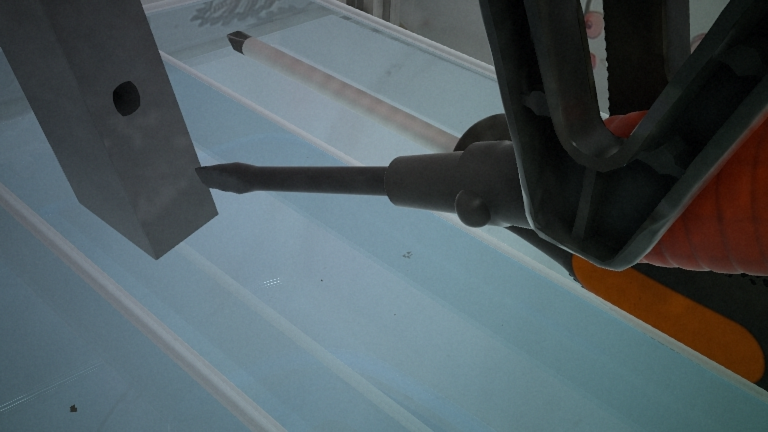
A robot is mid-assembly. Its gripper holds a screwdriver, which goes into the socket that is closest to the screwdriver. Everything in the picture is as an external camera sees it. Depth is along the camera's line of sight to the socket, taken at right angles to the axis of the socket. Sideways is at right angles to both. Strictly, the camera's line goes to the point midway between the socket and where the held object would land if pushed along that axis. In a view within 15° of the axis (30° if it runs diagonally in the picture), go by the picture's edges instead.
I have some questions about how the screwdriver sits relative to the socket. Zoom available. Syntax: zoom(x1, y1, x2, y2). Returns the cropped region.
zoom(60, 10, 320, 270)
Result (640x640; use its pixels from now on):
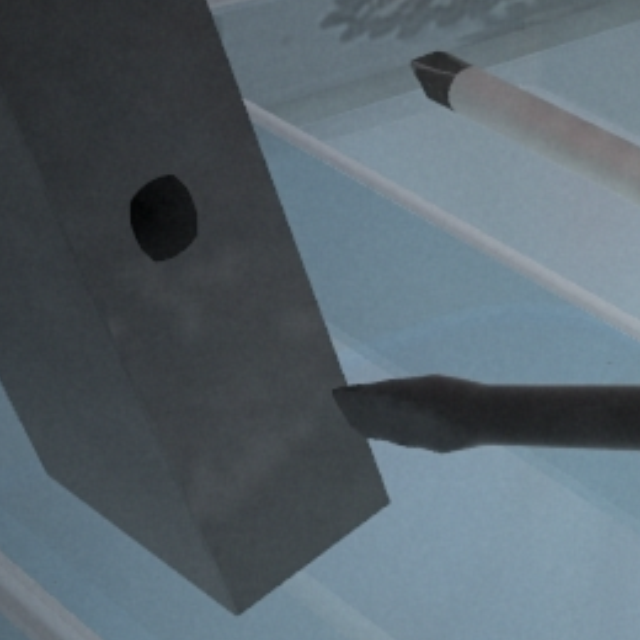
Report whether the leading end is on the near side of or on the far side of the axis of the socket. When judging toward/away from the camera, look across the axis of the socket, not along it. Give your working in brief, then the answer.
Leading end at (345,411), socket at (164,218)
Gap along the axis ≈ 19.7 mm
Pushed straight in, it lands at (195,316)
Its miss has a component of 79.4 px to the far side
Scale that way ≈ 10.32 px/mm
Offset = 79.4 / 10.32 = 7.7 mm
Answer: far side
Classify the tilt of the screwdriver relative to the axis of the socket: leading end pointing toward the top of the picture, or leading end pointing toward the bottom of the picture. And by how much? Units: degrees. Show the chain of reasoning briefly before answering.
Leading end at (345,411)
30 mm back along its center line: (623,417)
If it were straight, that would be at (616,583)
The difference has a component of 143.8 px toward the top of the picture
At about 15.14 px/mm, that's 143.8 / 15.14 = 9.5 mm
Its back end leans asin(9.5 / 30) = 18° that way, so its leading end points toward the bottom of the picture
Answer: down, 18°
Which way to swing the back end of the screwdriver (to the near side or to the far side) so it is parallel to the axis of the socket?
far side
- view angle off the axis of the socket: 39°
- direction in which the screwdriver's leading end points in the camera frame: [-0.74, -0.04, 0.67]
